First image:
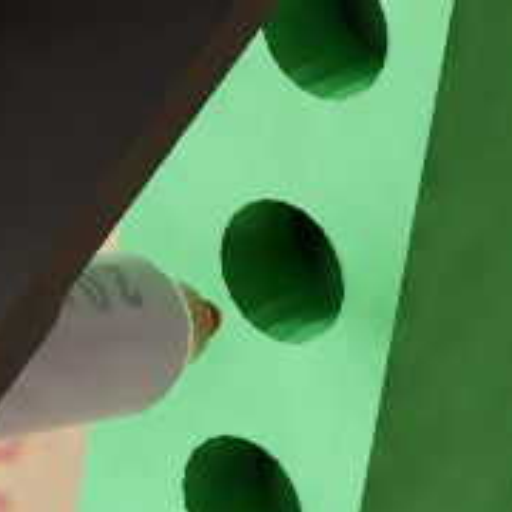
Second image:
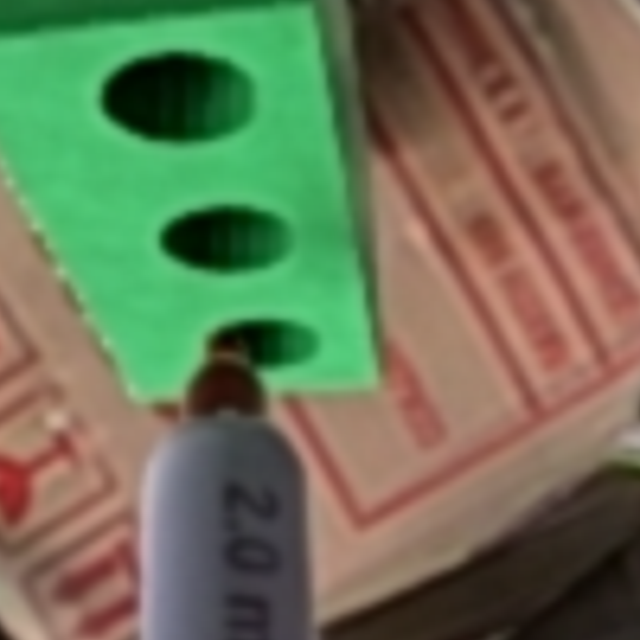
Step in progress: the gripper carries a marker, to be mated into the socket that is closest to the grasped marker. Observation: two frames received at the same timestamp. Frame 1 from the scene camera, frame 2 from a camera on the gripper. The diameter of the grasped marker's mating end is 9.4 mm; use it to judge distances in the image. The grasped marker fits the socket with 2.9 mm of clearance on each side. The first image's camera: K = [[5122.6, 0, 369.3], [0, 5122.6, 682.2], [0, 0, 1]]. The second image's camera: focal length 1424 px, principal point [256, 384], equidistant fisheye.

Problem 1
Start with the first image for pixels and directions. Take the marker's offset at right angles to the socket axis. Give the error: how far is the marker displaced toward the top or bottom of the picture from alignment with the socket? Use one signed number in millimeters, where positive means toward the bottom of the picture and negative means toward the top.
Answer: +1 mm

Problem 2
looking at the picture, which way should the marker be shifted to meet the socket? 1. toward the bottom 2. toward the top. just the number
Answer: 2

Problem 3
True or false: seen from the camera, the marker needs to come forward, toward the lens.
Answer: True

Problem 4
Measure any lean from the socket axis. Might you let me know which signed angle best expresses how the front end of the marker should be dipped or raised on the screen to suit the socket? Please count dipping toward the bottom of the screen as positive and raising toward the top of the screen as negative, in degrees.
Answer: -9°

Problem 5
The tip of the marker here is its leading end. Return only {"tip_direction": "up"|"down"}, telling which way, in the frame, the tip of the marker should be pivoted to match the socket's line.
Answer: {"tip_direction": "up"}

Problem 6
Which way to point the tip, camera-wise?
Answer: Toward the camera.
